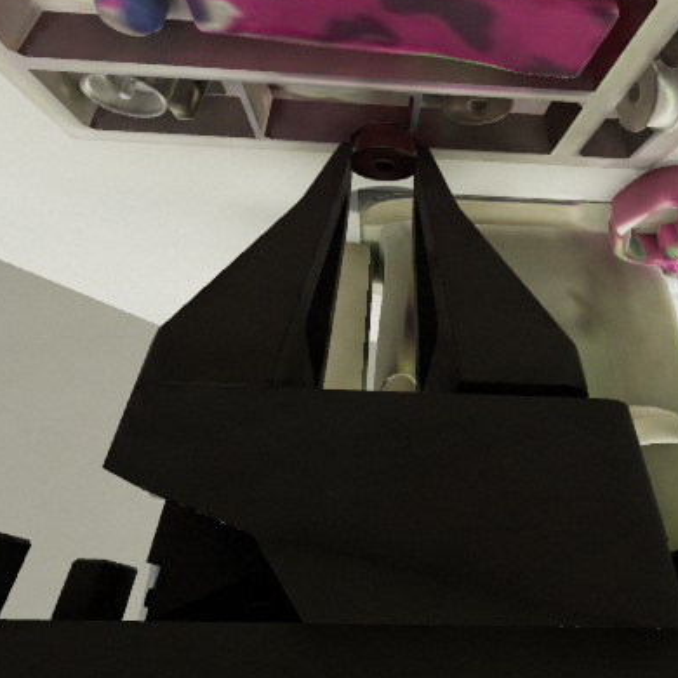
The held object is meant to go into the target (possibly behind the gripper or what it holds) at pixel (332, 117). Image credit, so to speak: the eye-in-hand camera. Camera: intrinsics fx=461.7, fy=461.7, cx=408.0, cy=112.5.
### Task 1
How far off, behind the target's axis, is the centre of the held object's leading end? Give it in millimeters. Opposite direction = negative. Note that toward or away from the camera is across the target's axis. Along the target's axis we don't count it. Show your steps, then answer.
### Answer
Leading end at (385, 140), target at (332, 117)
Gap along the axis ≈ 0.8 mm
Pushed straight in, it lands at (385, 138)
Its miss has a component of 15.8 px away from the viewer
Scale that way ≈ 1.76 px/mm
Offset = 15.8 / 1.76 = 9.0 mm
Final answer: 9.0

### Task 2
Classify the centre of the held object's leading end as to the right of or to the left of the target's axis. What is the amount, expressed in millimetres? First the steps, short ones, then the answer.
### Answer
Leading end at (385, 140), target at (332, 117)
Gap along the axis ≈ 0.8 mm
Pushed straight in, it lands at (385, 138)
Its miss has a component of 54.2 px to the right
Scale that way ≈ 3.46 px/mm
Offset = 54.2 / 3.46 = 15.7 mm
Final answer: Right, 15.7 mm

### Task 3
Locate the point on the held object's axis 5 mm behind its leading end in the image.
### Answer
(384, 155)

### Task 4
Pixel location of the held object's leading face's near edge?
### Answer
(388, 122)

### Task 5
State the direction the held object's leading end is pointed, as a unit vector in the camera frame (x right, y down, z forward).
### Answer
[0.04, -0.83, 0.56]

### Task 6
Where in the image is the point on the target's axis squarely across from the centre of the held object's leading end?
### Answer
(332, 120)

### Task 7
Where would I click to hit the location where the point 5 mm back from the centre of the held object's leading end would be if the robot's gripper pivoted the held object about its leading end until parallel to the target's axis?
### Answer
(384, 155)
